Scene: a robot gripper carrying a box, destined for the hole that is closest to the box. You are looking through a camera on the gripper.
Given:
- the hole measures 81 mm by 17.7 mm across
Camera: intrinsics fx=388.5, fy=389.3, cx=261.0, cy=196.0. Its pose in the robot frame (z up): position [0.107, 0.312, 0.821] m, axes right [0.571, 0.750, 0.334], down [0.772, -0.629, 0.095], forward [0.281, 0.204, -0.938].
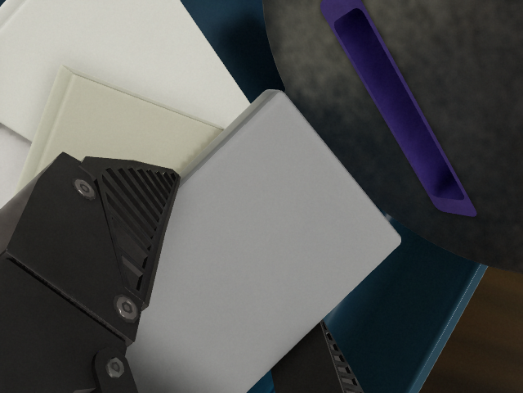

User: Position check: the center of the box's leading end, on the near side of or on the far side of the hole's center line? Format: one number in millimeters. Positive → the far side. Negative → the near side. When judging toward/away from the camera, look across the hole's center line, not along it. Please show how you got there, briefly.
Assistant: Leading end at (340, 167), hole at (400, 114)
Gap along the axis ≈ 27.8 mm
Pushed straight in, it lands at (391, 124)
Its miss has a component of 13.8 px to the far side
Scale that way ≈ 1.54 px/mm
Offset = 13.8 / 1.54 = 9.0 mm
Answer: 9.0

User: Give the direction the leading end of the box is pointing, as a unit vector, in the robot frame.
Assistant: [-0.13, 0.98, 0.18]

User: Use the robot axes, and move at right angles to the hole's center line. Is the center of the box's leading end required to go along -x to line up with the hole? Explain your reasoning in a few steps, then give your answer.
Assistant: Move toward the bottom of the picture ≈ -0.5 mm, along [0.93, 0.00, 0.36]
Move to the far side ≈ -9.0 mm, along [0.36, 0.00, -0.93]
x: -0.5 × 0.93 + -9.0 × 0.36 = -3.7 mm
Answer: Yes

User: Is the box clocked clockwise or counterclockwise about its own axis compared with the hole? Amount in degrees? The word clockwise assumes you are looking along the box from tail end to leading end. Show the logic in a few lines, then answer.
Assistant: Across its leading end, its midline runs from (275, 86) to (394, 233)
Matched to the hole, that would run from (272, 87) to (399, 236)
So it's rolled about 5° clockwise
Answer: 5° clockwise

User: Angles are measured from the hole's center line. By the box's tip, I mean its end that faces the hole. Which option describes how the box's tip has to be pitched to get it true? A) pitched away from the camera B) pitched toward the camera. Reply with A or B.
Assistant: A

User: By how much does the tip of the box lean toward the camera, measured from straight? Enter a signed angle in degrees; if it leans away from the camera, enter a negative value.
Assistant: 12°

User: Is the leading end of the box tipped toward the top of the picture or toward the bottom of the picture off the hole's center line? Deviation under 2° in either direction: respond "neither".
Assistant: Up

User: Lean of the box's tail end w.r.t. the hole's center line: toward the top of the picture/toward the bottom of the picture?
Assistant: Down

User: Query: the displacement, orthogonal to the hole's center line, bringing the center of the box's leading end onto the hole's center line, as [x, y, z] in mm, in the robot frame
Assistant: [-3.7, 0.0, 8.2]

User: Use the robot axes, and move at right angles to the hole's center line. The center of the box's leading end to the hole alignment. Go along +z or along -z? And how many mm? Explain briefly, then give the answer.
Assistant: Move toward the bottom of the picture ≈ -0.5 mm, along [0.93, 0.00, 0.36]
Move to the far side ≈ -9.0 mm, along [0.36, 0.00, -0.93]
z: -0.5 × 0.36 + -9.0 × -0.93 = 8.2 mm
Answer: 8.2 mm +z
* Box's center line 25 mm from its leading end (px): (293, 213)
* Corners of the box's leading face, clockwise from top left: (268, 86), (282, 87), (405, 240), (384, 227)
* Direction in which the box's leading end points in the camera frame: [0.72, -0.69, 0.00]
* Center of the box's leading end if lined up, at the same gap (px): (347, 159)
